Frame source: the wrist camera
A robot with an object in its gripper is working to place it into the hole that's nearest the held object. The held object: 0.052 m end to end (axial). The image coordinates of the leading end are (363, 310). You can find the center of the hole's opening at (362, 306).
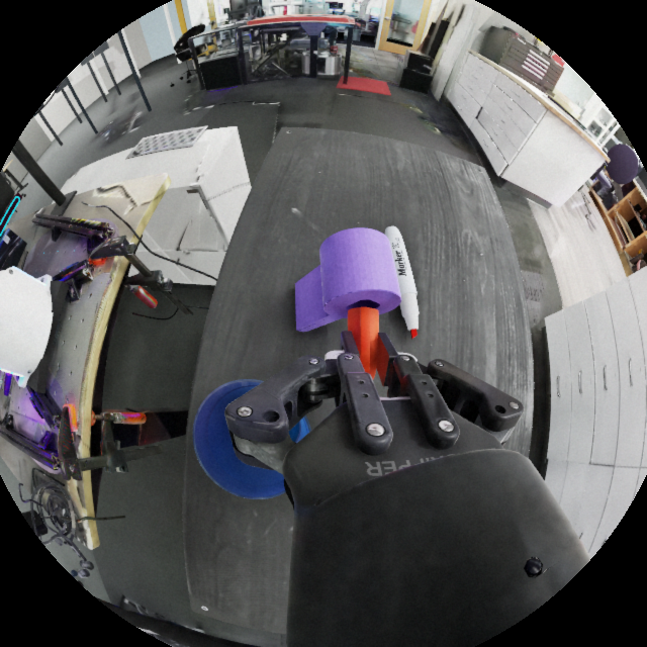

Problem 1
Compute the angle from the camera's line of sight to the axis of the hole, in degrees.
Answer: 70°

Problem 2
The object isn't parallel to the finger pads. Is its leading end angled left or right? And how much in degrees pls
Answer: left, 1°

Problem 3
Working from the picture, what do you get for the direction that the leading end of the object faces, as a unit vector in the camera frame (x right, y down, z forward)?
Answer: [0.04, -0.96, 0.26]

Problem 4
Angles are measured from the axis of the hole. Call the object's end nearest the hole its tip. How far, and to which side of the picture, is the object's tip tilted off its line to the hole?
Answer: 6° to the right

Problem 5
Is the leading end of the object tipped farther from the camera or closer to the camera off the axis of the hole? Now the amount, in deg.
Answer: 0°

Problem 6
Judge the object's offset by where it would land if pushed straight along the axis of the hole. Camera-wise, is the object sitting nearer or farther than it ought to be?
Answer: farther

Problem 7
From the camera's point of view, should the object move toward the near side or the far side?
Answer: Toward the near side.

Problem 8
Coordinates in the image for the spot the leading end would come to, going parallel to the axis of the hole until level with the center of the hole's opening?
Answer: (363, 308)
